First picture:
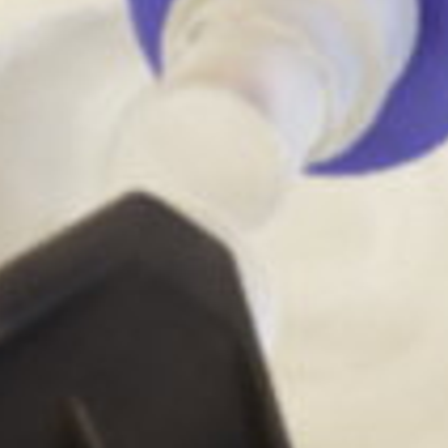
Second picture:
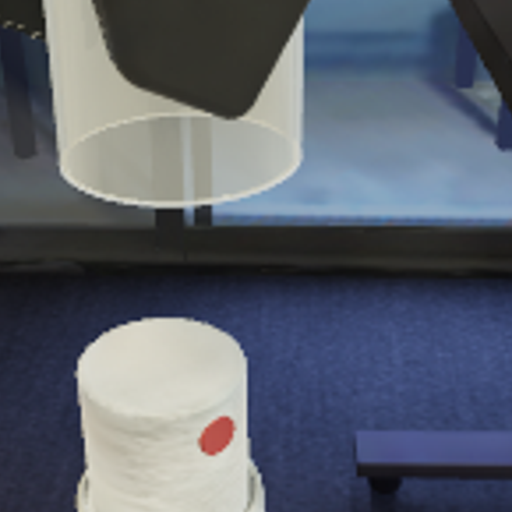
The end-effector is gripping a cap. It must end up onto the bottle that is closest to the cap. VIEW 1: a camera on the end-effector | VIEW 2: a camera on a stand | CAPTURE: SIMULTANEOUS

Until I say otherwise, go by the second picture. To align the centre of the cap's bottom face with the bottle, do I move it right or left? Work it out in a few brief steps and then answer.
Leading end at (180, 155), bottle at (161, 360)
Gap along the axis ≈ 21.6 mm
Pushed straight on, it lands at (191, 350)
Its miss has a component of 30.5 px right
Scale that way ≈ 9.75 px/mm
Offset = 30.5 / 9.75 = 3.1 mm
Answer: left

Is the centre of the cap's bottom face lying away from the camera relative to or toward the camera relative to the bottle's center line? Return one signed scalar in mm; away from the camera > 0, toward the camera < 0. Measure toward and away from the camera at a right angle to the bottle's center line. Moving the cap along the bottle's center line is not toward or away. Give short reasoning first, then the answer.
The second picture: leading end at (180, 155), bottle at (161, 360)
The first picture: leading end at (162, 296), bottle at (206, 167)
Let g be the gap along the axis, d the offset away from the second picture's camera, and s the offset to the right in the second picture
s ≈ 3.1 mm
In the second picture it looks 18.6 mm out along the axis: 0.83 g + 0.56 d - 0.01 s = 18.6
In the first picture it looks 12.2 mm out along the axis: 0.5 g - 0.51 d + 0.7 s = 12.2
Solving: g = 21.5 mm, d = 1.4 mm
Answer: 1.4

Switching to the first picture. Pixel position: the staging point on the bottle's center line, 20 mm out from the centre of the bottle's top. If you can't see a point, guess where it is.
(148, 257)

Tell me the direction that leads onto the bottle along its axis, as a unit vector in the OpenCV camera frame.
[0.32, -0.40, 0.86]

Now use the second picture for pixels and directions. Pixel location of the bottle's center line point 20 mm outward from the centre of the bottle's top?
(147, 180)

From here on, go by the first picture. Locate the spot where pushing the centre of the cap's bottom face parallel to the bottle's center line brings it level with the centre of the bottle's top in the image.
(222, 194)
